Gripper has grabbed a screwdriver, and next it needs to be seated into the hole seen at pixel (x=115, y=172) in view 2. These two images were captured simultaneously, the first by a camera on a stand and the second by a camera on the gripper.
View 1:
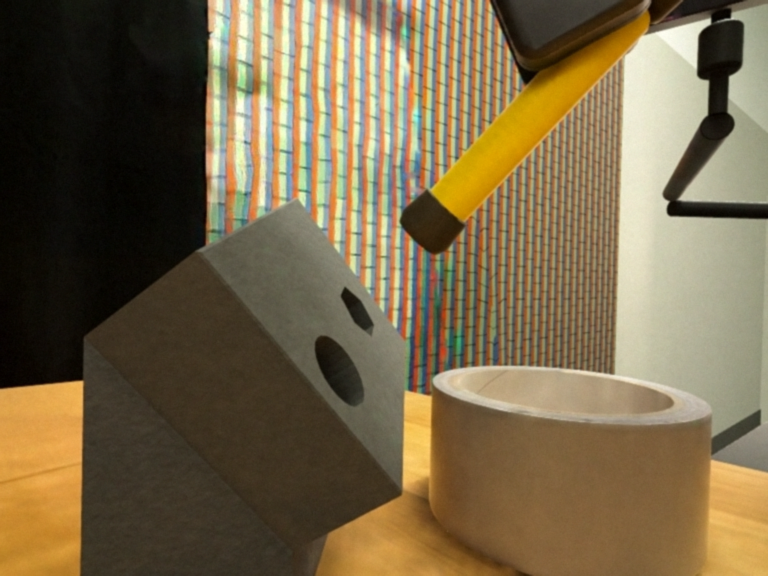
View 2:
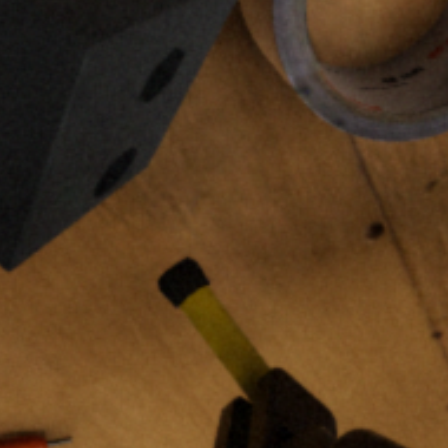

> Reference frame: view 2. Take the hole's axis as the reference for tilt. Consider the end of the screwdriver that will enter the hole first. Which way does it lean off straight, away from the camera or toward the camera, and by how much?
Away from the camera, 7°
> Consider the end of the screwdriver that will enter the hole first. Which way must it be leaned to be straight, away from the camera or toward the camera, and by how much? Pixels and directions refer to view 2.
Toward the camera, 7°
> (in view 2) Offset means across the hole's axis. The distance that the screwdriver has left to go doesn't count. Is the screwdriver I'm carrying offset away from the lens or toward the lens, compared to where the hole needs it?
It's offset toward the lens.
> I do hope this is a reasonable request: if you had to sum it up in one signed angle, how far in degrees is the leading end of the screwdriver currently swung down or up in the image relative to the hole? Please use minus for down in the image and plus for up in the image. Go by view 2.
+12°
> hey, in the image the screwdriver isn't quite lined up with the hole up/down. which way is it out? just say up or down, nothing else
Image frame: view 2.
down
